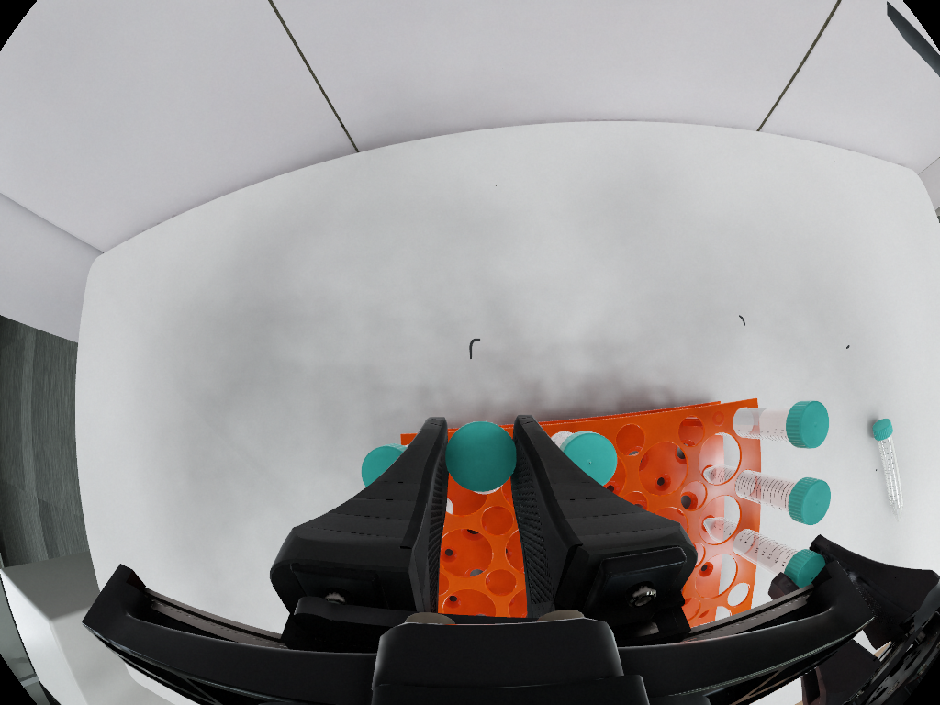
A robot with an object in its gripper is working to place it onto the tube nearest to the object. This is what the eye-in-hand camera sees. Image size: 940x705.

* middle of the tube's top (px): (483, 471)
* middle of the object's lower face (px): (480, 454)
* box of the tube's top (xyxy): [460, 448, 507, 494]
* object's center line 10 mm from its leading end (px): (481, 456)
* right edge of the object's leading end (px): (514, 454)
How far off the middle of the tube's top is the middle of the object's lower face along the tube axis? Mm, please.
Unclear when looking along the axis: about 5 to 20 mm. A side view would help.
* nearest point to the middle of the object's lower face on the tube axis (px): (480, 478)
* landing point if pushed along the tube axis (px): (483, 450)
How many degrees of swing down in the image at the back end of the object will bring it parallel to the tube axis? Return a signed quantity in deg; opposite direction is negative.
2.8
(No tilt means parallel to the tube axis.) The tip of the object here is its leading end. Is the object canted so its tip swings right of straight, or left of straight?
Left
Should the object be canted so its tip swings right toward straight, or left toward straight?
Right
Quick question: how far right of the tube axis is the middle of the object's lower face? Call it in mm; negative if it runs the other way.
0
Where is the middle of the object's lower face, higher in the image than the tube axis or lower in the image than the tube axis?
higher
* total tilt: 6.7 degrees
